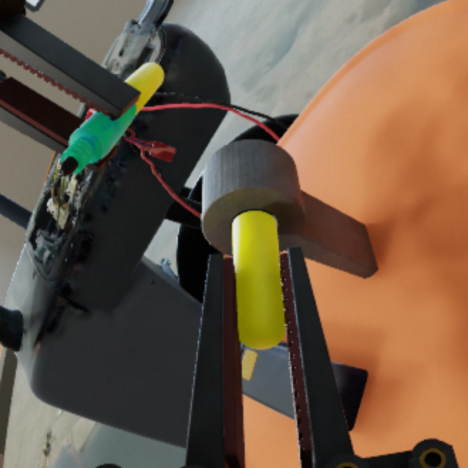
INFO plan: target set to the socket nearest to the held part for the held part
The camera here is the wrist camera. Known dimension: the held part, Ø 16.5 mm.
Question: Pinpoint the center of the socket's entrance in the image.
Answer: (253, 225)

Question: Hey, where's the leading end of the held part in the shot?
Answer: (254, 224)

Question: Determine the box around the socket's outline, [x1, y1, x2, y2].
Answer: [230, 208, 277, 241]

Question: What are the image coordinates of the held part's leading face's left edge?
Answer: (232, 225)

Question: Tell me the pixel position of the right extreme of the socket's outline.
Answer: (277, 224)

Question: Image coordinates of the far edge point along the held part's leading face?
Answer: (255, 237)

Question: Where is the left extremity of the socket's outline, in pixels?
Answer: (230, 227)

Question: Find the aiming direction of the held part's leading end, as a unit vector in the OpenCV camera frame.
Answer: [-0.08, -0.70, 0.71]

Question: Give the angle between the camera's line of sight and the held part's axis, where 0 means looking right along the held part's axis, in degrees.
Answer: 51°

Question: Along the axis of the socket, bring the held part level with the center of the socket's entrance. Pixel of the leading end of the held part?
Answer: (253, 216)

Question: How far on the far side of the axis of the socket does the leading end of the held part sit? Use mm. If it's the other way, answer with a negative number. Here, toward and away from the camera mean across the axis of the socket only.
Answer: -5

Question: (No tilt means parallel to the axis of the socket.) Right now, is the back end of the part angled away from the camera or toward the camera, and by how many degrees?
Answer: Away from the camera, 5 degrees

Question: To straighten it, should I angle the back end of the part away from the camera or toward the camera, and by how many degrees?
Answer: Toward the camera, 5 degrees

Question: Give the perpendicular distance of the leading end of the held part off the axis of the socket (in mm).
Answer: 5 mm
